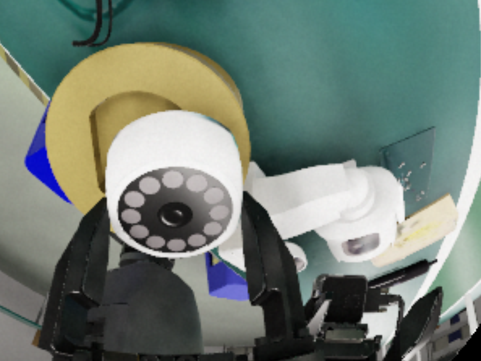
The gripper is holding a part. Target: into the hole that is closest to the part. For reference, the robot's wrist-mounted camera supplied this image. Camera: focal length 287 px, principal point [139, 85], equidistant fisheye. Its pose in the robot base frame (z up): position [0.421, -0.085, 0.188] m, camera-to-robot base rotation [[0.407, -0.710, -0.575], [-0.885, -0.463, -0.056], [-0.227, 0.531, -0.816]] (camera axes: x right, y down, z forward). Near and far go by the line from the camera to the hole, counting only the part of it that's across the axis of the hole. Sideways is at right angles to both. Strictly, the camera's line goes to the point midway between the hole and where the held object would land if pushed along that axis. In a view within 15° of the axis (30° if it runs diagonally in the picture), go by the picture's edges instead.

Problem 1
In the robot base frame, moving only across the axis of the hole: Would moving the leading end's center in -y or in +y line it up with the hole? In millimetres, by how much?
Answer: +y, 24.8 mm
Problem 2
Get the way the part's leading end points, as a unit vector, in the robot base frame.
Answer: [-0.33, -0.03, -0.94]
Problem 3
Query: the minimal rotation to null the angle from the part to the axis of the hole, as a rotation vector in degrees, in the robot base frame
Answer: [-10, 1, 4]
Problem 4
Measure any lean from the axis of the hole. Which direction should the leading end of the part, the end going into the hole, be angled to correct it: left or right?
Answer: right
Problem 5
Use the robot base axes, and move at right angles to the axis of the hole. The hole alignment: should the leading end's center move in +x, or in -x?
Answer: -x
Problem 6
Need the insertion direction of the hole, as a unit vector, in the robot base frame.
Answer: [-0.34, -0.22, -0.91]
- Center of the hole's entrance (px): [138, 154]
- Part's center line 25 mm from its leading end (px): [175, 210]
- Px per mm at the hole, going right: 1.6
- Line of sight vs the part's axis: 34°
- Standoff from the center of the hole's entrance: 27.1 mm
